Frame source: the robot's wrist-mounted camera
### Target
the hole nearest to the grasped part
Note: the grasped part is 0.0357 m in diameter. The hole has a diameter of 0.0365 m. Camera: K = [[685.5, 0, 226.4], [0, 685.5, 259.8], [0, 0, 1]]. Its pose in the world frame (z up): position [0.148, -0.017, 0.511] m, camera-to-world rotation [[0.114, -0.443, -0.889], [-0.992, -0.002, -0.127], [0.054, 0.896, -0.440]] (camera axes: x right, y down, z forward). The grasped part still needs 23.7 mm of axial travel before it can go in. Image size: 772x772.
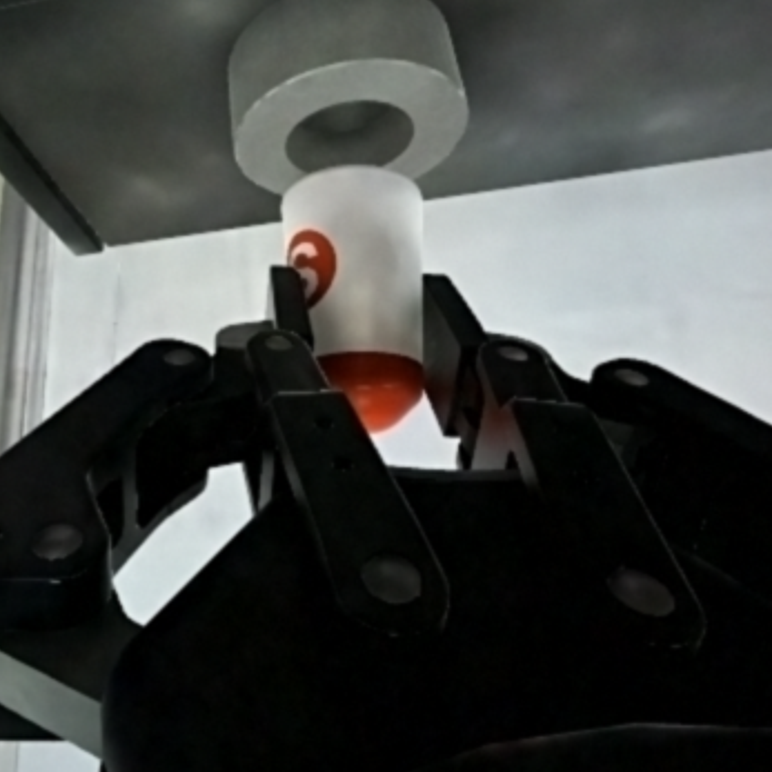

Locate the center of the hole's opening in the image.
(348, 141)

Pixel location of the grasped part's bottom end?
(350, 199)

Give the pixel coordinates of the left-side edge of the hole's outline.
(285, 153)

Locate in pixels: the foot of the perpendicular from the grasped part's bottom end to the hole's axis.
(360, 213)

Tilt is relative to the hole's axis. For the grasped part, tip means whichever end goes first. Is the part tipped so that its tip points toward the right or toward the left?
Its tip points toward the right.

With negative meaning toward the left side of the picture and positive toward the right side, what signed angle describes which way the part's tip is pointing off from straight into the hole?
+5°

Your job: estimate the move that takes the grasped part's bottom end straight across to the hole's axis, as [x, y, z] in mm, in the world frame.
[-7.4, -5.0, 0.0]

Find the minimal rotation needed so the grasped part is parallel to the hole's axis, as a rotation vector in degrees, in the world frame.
[5, 1, 0]

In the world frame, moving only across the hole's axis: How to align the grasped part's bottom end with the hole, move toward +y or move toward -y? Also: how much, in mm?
-y, 5.0 mm

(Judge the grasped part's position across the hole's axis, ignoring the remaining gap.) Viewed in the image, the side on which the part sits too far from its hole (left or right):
Left

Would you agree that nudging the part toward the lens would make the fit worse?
Yes

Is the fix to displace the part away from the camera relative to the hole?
Yes

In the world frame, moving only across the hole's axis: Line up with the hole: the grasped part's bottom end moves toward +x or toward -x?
-x
